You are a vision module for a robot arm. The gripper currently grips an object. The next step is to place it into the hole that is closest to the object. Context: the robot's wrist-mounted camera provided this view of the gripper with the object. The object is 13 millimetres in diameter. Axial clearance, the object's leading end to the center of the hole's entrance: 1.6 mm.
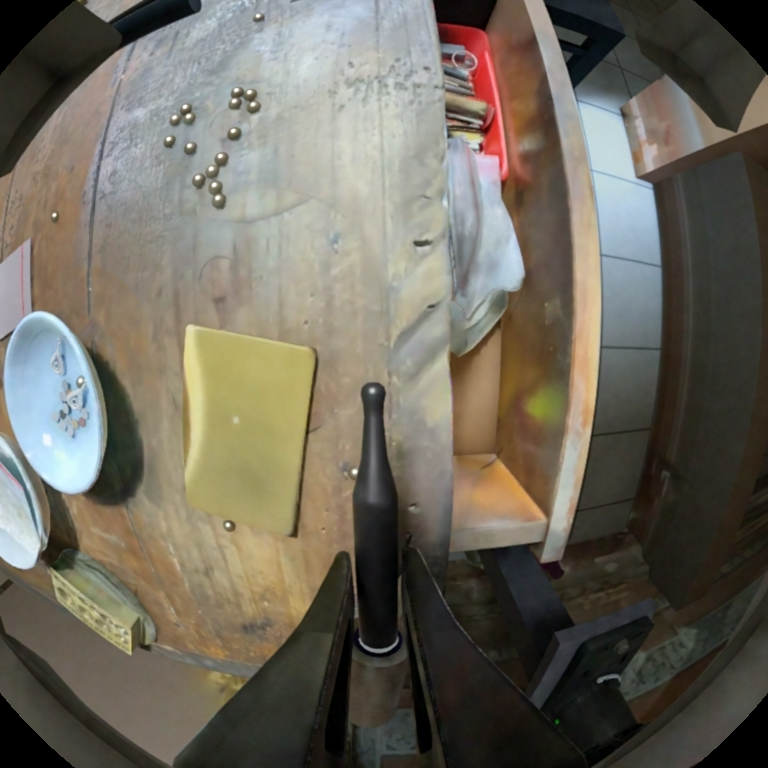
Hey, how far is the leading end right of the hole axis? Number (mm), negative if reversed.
0.5
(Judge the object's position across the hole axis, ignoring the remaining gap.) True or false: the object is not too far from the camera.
True
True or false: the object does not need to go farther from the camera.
False
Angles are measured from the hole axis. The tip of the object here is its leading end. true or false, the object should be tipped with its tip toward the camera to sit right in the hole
false
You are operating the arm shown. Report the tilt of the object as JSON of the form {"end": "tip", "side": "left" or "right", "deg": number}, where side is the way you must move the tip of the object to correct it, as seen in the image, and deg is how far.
{"end": "tip", "side": "left", "deg": 6}
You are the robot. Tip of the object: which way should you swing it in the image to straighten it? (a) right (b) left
b
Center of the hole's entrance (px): x=378, y=638
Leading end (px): x=378, y=643
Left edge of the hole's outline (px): x=355, y=635
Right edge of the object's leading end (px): x=396, y=643
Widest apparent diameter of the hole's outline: 45 px
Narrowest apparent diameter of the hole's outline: 33 px
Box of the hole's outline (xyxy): [355, 622, 400, 655]
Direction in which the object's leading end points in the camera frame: [0.01, 1.00, 0.06]
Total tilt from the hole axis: 10 deg
